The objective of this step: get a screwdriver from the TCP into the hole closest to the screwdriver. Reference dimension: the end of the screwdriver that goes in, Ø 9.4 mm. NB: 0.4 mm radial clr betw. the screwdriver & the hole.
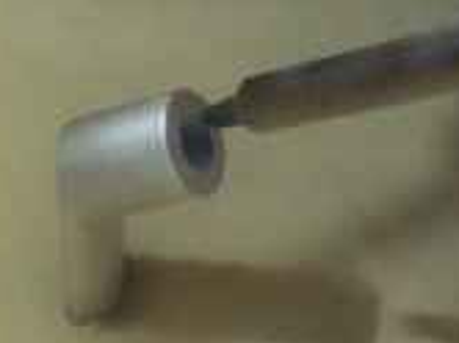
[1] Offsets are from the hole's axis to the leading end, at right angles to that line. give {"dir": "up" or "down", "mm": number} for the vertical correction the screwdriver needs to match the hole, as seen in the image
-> {"dir": "down", "mm": 3.6}
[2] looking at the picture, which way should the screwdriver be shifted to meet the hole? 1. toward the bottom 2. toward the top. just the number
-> 1
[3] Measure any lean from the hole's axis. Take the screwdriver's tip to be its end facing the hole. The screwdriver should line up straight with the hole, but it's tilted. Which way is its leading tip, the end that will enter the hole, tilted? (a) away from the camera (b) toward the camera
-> a
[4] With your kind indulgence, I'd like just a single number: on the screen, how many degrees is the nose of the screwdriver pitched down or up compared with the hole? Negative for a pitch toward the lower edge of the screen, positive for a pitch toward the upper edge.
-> +2°
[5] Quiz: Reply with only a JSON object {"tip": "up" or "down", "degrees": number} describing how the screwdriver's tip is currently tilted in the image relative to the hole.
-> {"tip": "up", "degrees": 2}
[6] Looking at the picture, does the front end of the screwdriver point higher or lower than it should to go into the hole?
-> higher
